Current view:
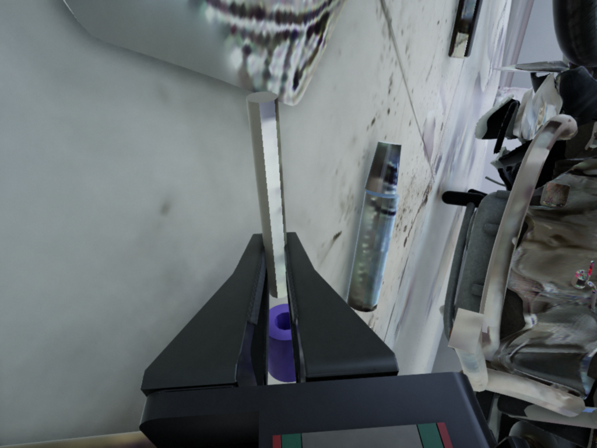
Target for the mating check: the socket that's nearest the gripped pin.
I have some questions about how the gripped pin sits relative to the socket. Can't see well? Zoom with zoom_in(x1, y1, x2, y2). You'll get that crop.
zoom_in(210, 200, 380, 370)
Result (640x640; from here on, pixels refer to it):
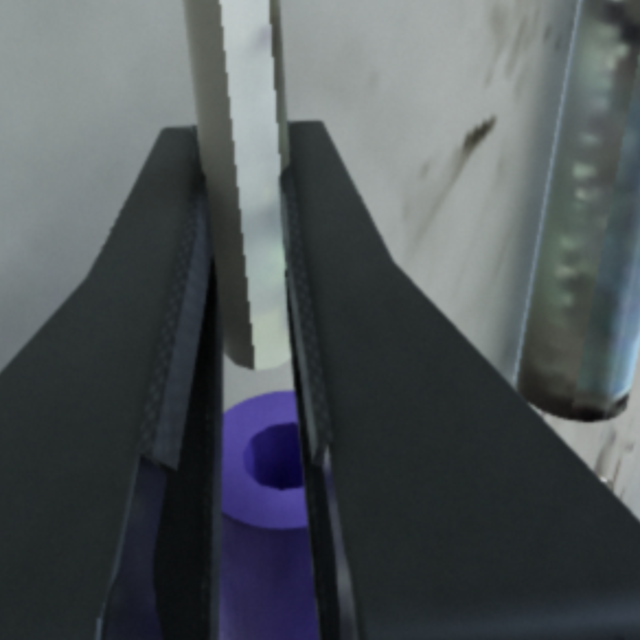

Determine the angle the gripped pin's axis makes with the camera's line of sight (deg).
41°

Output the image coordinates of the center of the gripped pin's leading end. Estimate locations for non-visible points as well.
(261, 338)

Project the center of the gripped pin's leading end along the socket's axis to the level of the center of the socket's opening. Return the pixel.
(269, 441)

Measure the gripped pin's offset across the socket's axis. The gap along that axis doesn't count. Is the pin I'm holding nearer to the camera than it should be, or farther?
It's farther than it should be.

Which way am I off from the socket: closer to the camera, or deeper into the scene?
Deeper into the scene.

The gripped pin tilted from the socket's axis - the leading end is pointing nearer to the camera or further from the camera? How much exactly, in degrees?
Further, 8°

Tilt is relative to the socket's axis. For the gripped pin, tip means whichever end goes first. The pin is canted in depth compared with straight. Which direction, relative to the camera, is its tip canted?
Away from the camera

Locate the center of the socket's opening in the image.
(287, 455)

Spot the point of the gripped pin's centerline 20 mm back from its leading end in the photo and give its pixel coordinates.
(249, 214)

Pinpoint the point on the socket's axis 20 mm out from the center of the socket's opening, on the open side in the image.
(277, 327)

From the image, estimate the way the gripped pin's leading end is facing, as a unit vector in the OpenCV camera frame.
[0.03, 0.78, 0.63]

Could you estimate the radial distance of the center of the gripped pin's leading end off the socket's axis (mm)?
3.2 mm
